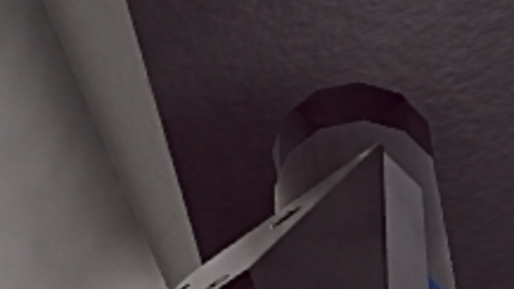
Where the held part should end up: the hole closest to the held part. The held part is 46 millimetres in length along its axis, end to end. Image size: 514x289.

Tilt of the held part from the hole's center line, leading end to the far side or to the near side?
Near side
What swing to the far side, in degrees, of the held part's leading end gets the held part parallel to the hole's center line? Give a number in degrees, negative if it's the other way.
3
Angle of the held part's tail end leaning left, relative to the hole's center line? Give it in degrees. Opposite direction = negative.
0
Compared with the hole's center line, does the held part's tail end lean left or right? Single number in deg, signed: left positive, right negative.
0
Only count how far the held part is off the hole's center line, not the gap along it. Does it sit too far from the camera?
No.
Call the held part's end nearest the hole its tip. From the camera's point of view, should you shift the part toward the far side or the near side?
The far side
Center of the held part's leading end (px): (356, 189)
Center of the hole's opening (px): (353, 154)
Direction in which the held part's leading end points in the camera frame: [-0.01, -0.58, 0.82]
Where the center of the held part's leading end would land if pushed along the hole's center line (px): (351, 137)
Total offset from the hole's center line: 2 mm
